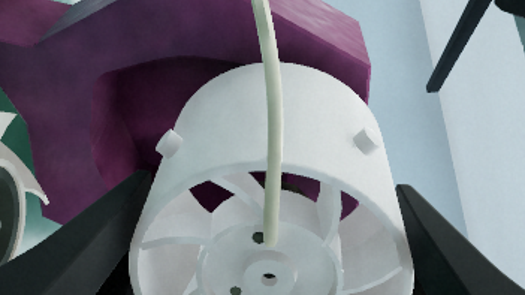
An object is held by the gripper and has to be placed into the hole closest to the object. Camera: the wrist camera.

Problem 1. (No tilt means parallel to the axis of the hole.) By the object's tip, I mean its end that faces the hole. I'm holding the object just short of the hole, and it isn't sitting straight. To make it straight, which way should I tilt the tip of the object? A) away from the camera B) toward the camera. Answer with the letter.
B
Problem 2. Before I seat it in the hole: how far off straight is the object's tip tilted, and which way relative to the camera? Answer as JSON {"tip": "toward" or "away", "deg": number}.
{"tip": "away", "deg": 2}
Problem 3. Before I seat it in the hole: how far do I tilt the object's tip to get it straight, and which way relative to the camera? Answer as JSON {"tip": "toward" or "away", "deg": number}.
{"tip": "toward", "deg": 2}
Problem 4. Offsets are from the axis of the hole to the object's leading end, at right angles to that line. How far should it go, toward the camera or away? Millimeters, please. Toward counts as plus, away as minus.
-5 mm
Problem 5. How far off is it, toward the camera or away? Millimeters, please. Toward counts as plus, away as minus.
+5 mm
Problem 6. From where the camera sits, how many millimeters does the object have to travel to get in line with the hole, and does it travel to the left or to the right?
20 mm, to the left
